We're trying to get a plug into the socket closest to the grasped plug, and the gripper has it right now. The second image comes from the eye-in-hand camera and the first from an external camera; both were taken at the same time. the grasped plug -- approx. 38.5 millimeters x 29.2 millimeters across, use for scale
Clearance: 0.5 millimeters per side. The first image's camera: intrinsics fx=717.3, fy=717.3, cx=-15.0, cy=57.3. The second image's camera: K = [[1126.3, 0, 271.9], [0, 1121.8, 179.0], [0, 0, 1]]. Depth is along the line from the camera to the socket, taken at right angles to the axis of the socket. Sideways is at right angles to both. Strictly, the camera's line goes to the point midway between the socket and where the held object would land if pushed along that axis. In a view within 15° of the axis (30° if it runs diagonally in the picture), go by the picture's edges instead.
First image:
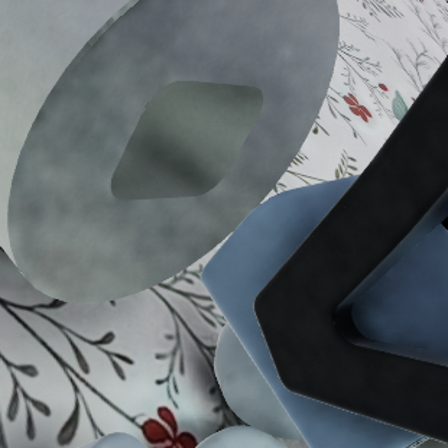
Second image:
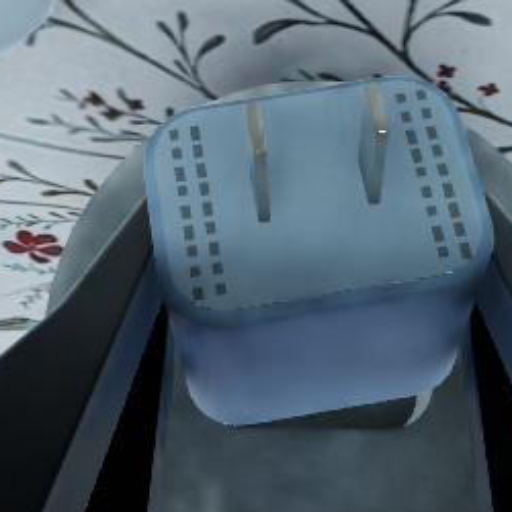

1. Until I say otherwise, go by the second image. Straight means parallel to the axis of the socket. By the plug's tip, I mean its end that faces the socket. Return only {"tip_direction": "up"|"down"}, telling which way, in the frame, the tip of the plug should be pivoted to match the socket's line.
{"tip_direction": "up"}
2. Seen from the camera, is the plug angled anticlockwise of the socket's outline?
Yes
